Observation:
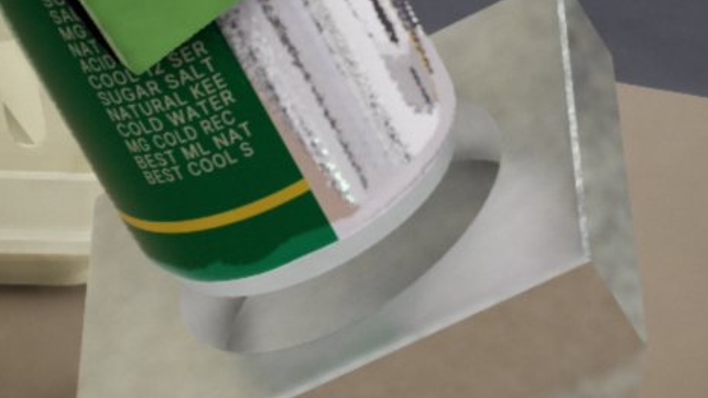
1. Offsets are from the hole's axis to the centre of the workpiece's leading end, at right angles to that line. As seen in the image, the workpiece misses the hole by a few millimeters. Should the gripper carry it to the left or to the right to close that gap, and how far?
To the right, 1 mm
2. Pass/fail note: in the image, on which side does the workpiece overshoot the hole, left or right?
Left
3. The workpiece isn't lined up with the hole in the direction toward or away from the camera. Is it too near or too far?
Too far
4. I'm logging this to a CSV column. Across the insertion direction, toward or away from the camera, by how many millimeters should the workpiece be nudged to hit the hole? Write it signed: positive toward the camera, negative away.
4
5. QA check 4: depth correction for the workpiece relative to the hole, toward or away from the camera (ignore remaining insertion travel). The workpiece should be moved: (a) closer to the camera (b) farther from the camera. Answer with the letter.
a
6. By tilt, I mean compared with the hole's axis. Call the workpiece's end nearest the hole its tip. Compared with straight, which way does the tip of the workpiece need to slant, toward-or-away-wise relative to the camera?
Away from the camera
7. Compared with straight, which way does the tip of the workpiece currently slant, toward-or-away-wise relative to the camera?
Toward the camera
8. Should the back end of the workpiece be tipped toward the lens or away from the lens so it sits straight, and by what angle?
Toward the lens, 2°
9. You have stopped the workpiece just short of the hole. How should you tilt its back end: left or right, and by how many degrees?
Left, 4°
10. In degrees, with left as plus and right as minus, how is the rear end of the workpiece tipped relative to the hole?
-4°
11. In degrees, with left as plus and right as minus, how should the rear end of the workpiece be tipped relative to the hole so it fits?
+4°
